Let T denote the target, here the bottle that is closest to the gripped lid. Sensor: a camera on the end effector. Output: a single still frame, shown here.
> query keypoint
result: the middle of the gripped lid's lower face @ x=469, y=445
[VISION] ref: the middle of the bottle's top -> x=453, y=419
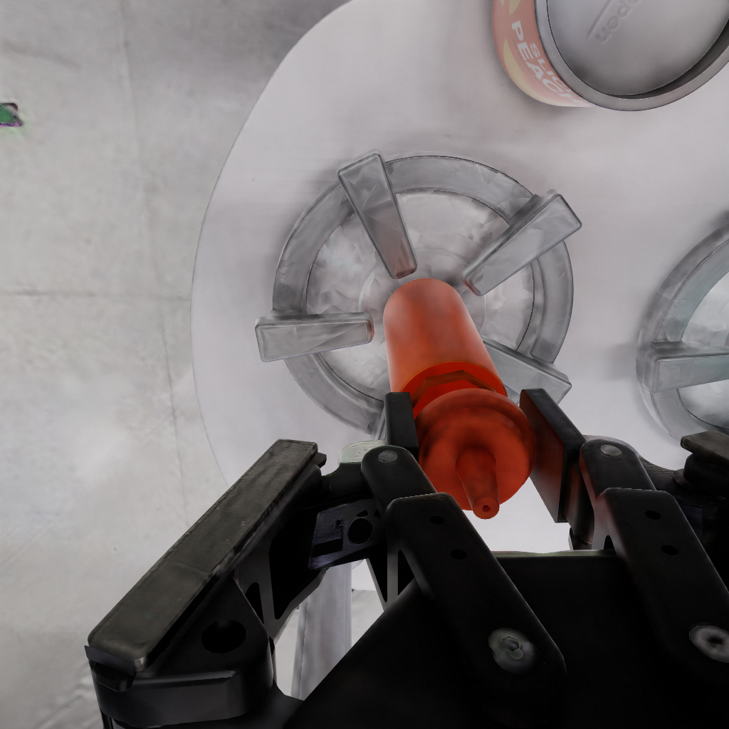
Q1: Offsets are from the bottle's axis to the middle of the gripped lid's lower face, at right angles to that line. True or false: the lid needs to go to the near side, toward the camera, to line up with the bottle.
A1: True
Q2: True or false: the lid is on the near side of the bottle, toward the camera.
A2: False
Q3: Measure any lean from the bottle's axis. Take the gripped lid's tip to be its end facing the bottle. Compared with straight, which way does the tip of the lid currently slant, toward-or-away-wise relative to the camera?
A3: Away from the camera
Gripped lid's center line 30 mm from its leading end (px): x=490, y=503
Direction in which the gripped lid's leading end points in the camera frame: [0.01, -0.32, 0.95]
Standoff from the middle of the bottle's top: 1.15 cm
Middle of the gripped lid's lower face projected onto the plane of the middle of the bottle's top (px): x=462, y=424
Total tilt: 7°
